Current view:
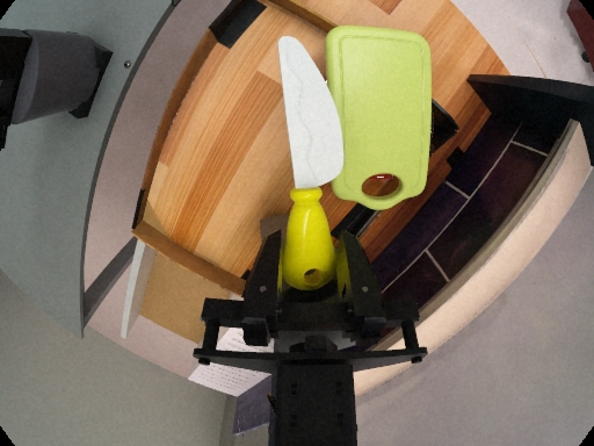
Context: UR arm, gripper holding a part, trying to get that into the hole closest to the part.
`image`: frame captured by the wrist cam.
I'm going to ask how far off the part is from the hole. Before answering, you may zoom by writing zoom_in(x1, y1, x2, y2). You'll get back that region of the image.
zoom_in(140, 60, 450, 370)
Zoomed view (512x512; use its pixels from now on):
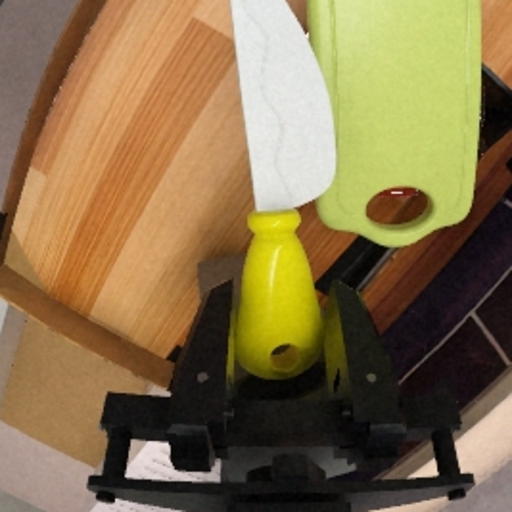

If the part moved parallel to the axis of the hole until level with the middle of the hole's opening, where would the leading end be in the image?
(281, 379)

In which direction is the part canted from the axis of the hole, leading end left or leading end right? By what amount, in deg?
Left, 6°

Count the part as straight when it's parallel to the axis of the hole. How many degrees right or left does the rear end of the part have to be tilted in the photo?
6° left.

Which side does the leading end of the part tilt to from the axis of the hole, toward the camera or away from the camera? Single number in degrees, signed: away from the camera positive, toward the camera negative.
-11

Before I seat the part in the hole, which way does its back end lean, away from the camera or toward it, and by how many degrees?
Away from the camera, by 11 degrees.

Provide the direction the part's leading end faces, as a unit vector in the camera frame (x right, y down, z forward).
[0.05, 0.96, 0.28]

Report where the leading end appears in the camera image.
(281, 376)

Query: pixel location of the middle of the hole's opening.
(281, 382)
